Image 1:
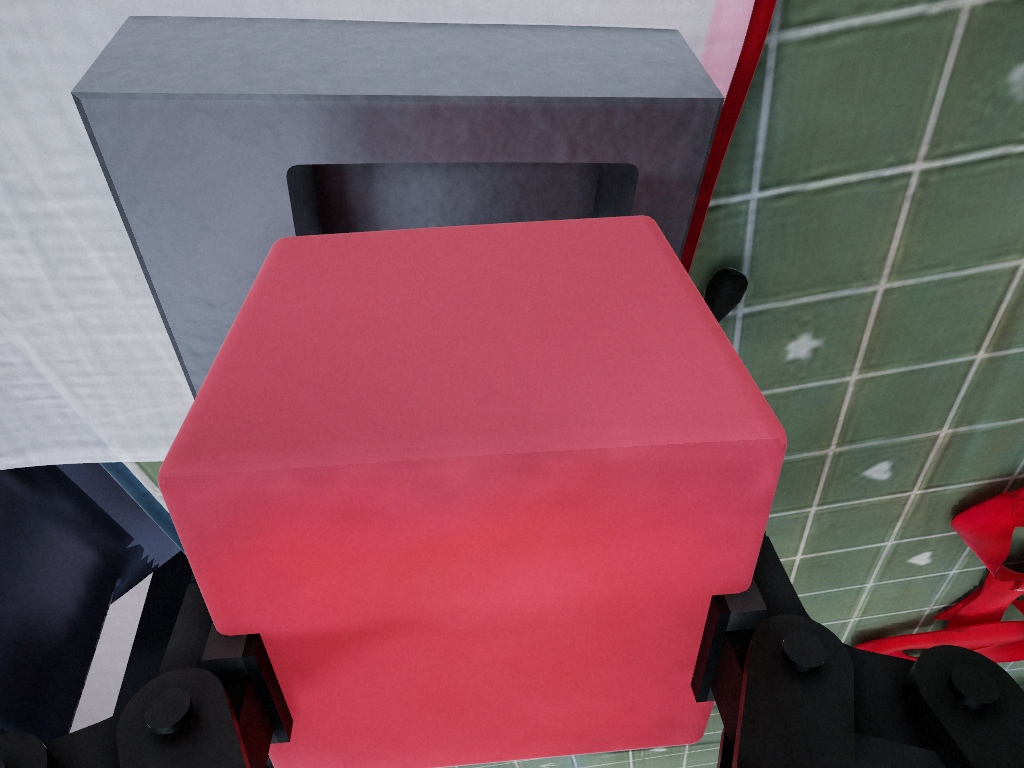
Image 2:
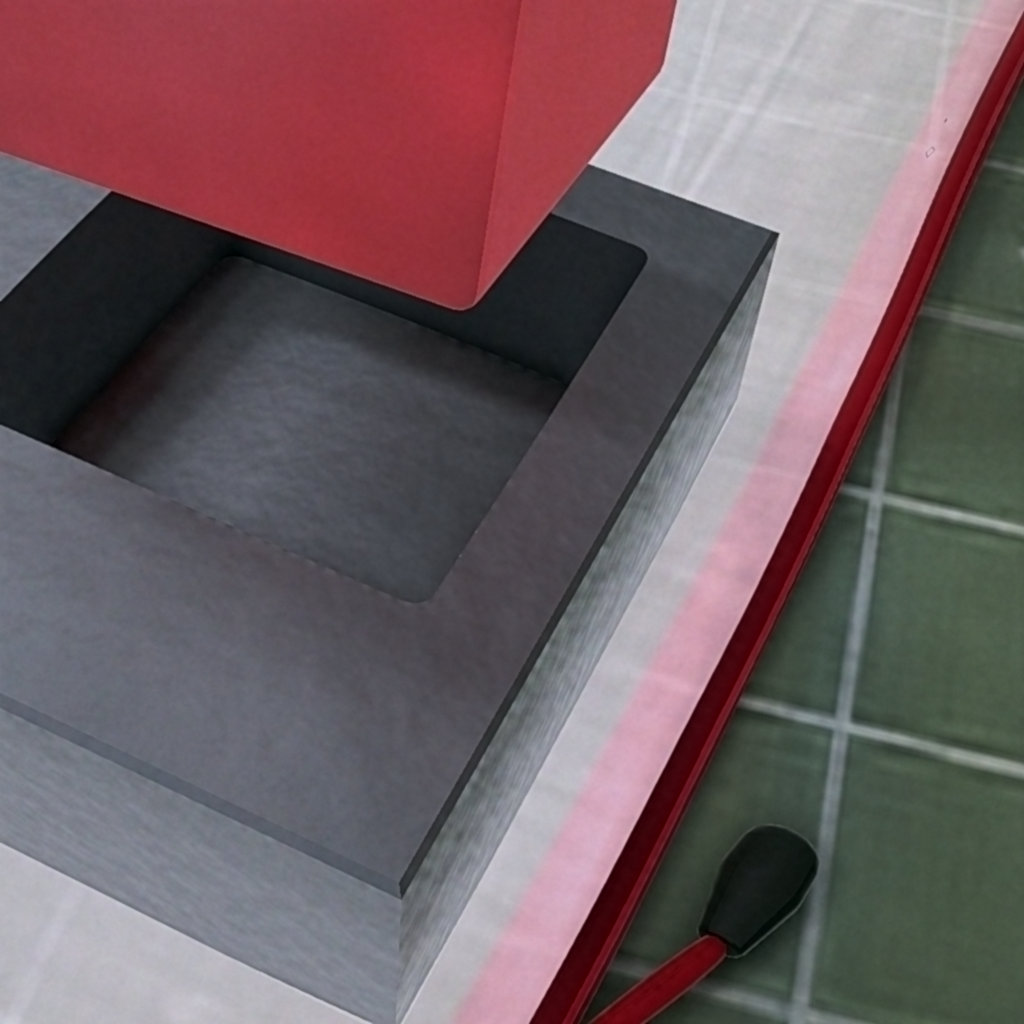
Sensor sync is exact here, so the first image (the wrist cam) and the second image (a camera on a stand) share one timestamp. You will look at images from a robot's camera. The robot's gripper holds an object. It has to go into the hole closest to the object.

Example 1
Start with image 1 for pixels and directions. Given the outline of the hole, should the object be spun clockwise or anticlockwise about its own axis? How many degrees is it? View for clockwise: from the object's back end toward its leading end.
Clockwise, 2.6 degrees

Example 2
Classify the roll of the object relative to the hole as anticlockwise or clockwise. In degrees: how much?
Anticlockwise, 2.6 degrees

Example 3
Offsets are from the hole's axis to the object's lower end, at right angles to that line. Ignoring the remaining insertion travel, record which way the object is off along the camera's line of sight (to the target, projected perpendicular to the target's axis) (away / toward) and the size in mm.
Toward, 6.7 mm

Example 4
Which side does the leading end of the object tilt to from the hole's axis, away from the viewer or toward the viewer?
Away

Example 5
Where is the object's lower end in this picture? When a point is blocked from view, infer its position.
(471, 373)

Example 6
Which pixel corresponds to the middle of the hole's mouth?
(464, 299)

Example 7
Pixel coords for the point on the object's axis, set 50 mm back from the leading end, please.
(484, 554)

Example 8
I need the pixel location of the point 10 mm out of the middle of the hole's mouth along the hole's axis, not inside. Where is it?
(466, 325)

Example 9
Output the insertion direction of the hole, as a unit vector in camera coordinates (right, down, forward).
[-0.10, -0.72, 0.69]

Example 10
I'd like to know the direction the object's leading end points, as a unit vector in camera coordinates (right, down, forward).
[-0.09, -0.59, 0.80]

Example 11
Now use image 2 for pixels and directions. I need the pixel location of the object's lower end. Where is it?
(324, 103)

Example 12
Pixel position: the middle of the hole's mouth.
(305, 315)

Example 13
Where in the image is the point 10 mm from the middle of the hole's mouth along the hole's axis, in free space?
(304, 264)

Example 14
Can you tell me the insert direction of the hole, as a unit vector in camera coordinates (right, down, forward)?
[-0.07, 0.62, 0.78]

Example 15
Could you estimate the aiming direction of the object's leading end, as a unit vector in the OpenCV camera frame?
[-0.13, 0.74, 0.66]

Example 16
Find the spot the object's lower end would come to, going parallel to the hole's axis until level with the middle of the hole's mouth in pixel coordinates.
(327, 286)

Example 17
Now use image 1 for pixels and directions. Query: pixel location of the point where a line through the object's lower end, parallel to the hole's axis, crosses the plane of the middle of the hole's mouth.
(463, 278)
